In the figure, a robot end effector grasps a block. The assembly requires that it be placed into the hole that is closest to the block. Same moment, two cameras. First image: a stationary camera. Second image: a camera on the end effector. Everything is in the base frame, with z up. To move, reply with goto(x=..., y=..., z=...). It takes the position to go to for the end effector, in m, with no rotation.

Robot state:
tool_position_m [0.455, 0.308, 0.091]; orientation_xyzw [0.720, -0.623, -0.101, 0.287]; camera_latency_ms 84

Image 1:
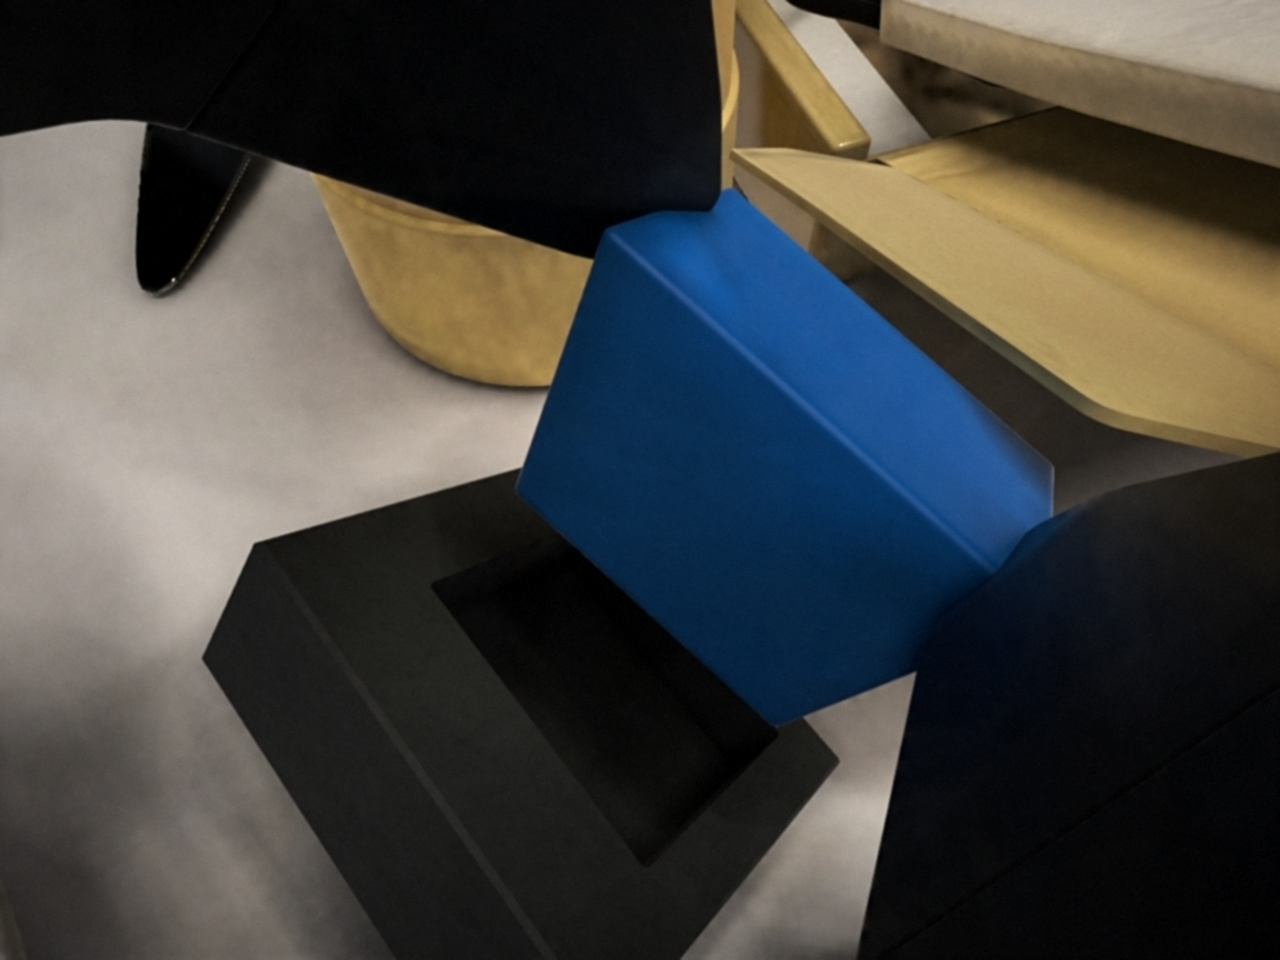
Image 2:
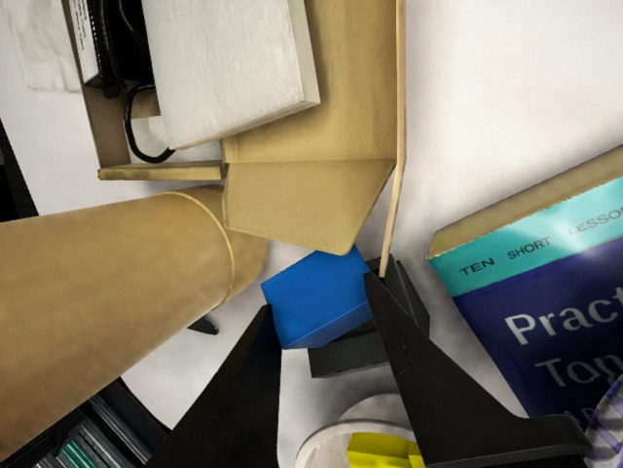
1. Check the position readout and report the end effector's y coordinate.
0.308 m
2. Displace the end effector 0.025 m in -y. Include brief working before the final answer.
Now at [0.455, 0.308, 0.091]
Move by [0.000, -0.025, 0.000]
x: 0.455 + 0.000 = 0.455
y: 0.308 - 0.025 = 0.283
z: 0.091 + 0.000 = 0.091
Answer: goto(x=0.455, y=0.283, z=0.091)
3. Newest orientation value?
[0.720, -0.623, -0.101, 0.287]
